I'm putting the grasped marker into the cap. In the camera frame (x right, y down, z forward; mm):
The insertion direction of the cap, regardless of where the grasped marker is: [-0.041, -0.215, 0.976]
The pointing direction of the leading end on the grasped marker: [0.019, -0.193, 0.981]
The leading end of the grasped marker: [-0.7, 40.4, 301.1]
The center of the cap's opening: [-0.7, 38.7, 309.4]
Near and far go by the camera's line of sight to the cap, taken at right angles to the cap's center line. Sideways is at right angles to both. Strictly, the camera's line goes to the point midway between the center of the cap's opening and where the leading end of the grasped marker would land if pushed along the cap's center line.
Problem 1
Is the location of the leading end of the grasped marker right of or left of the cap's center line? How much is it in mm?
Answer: 0 mm
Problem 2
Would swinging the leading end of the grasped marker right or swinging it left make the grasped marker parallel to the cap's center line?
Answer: Left
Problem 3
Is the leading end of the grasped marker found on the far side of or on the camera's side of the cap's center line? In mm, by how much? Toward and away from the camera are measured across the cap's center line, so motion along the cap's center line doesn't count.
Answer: 0 mm
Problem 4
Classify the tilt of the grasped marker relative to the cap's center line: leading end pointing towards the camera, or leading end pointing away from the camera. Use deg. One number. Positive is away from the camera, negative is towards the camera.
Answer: 2
